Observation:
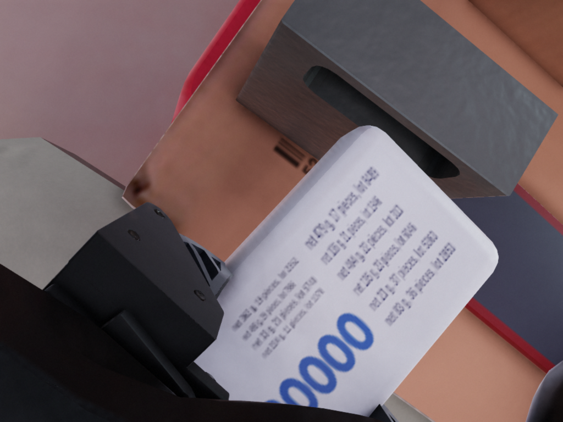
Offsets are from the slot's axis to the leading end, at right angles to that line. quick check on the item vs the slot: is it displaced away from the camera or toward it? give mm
toward the camera, 12.3 mm

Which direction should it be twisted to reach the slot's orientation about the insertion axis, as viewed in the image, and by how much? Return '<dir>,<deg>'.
clockwise,2

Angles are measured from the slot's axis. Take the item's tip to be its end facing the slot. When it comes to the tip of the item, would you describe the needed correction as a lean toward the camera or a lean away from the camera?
Toward

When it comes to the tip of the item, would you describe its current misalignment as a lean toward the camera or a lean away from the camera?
Away

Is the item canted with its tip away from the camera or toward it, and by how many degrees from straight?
Tip away from the camera, 3°

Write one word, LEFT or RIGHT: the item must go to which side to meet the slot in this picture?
LEFT

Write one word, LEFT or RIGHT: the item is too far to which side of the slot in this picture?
RIGHT

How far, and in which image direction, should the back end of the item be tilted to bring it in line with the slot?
9° to the right

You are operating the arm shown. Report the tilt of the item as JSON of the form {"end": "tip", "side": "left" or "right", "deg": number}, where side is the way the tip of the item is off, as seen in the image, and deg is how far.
{"end": "tip", "side": "right", "deg": 9}
